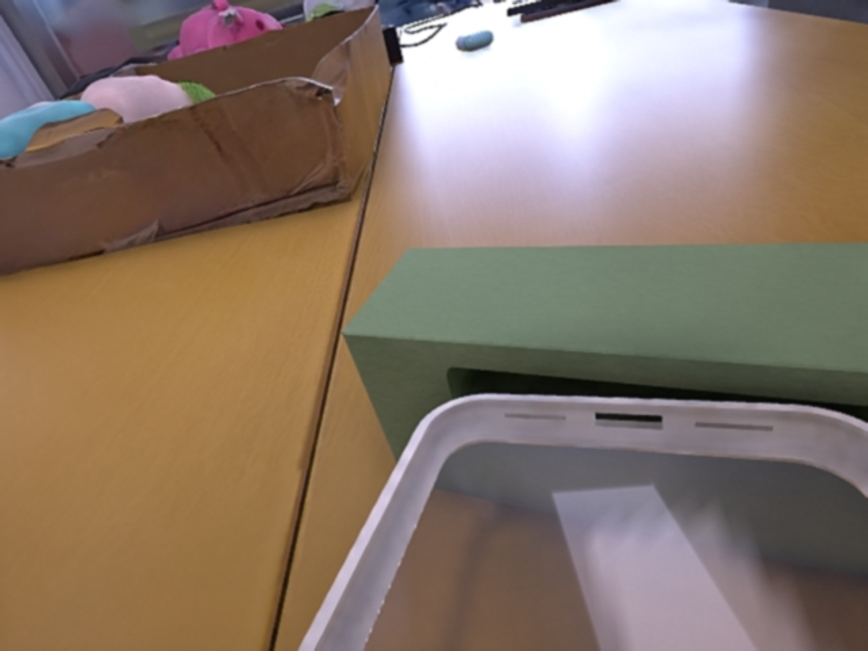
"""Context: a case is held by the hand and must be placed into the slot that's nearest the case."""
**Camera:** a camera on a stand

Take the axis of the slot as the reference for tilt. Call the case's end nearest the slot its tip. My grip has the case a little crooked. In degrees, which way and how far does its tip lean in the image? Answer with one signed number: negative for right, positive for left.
5°

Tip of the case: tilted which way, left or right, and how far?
5° to the left

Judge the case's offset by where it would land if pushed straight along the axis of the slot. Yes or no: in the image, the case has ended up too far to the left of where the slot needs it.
Yes

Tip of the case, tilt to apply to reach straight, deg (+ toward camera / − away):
11°

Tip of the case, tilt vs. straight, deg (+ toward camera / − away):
-11°

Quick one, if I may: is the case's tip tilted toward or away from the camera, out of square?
Away

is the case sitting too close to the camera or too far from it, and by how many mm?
too close to the camera, 4.9 mm
